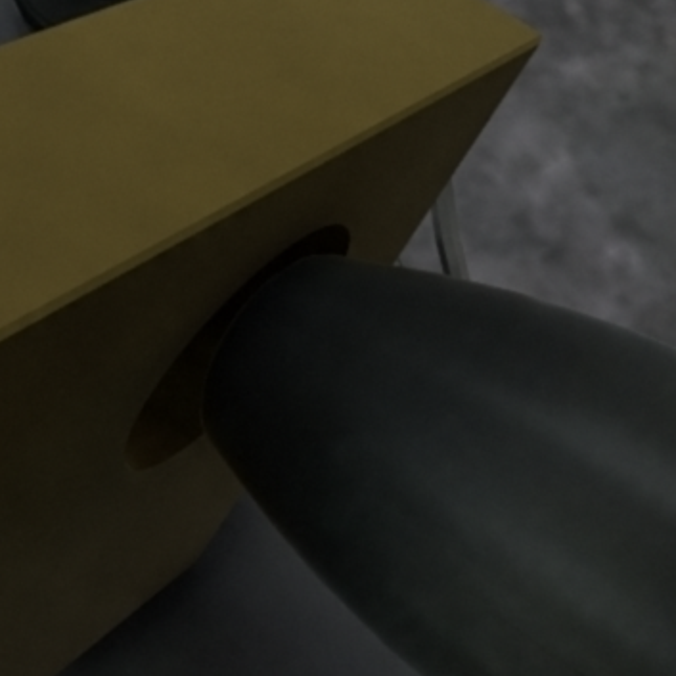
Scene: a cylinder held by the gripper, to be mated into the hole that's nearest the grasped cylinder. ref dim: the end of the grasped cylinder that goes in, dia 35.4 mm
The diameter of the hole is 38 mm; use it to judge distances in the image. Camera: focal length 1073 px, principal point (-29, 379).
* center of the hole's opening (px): (237, 354)
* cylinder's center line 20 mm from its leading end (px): (419, 441)
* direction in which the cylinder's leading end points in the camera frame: [-0.62, -0.50, 0.61]
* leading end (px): (267, 348)
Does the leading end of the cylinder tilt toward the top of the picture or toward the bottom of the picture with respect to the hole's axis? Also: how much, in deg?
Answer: 7 degrees down
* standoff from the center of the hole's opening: 3 mm
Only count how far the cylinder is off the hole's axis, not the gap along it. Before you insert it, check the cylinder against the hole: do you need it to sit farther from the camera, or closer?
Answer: Farther
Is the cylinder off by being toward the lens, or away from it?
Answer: Toward the lens, 4 mm.
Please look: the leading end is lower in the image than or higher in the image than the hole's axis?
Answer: higher
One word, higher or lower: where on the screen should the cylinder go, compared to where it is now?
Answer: lower
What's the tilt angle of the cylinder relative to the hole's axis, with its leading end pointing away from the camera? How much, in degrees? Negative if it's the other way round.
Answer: 13
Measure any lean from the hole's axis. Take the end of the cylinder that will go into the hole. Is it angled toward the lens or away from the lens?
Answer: Away from the lens
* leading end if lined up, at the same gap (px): (257, 370)
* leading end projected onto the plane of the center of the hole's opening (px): (247, 331)
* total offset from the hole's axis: 5 mm
